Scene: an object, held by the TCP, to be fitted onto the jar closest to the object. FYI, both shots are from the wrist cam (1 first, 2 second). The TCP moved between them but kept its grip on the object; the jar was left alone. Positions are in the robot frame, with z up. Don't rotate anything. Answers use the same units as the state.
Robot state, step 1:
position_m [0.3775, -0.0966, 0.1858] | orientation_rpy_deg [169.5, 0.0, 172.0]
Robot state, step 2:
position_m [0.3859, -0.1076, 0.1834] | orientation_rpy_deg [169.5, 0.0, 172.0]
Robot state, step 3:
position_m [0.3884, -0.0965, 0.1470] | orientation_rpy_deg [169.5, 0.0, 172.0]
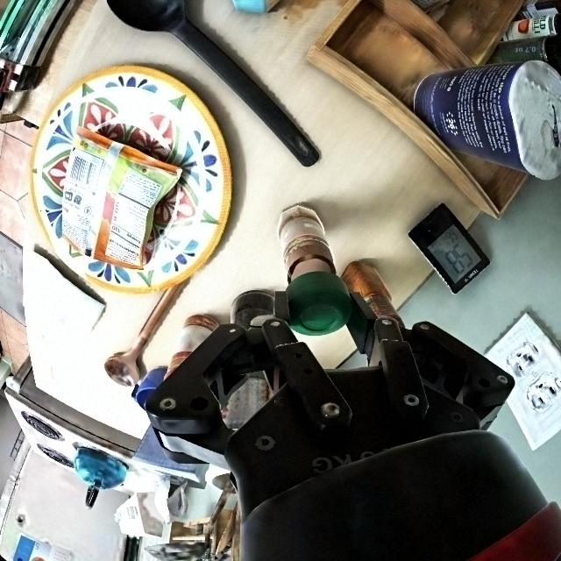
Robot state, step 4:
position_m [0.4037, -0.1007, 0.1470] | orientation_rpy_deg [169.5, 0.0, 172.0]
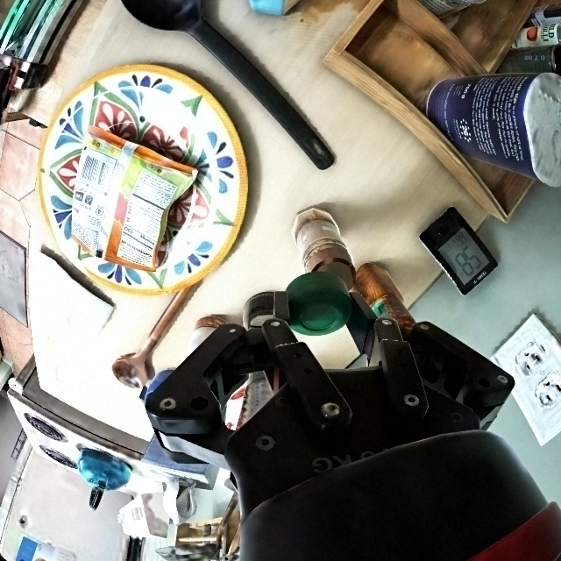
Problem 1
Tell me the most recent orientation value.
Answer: [169.5, 0.0, 172.0]
